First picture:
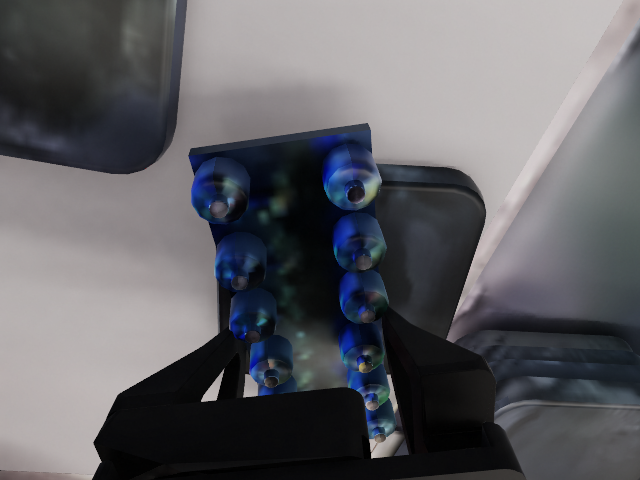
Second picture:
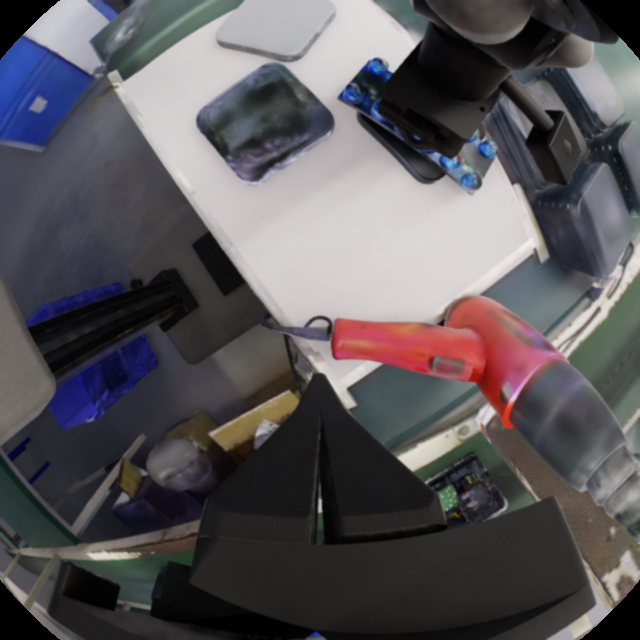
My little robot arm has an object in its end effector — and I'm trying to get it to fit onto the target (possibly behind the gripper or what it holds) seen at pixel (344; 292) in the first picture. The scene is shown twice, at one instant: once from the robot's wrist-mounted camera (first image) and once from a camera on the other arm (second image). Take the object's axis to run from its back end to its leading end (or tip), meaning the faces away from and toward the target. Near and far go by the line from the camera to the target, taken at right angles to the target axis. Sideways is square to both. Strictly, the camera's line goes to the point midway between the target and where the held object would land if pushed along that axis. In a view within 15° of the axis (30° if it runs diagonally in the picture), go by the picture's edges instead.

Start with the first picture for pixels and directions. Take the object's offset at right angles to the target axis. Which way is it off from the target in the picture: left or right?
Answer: Left
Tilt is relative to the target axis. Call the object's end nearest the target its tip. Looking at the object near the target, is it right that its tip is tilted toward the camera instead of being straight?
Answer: Yes
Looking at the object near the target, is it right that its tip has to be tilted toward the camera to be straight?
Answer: No
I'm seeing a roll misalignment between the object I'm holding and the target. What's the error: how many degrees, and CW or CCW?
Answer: 12° CCW
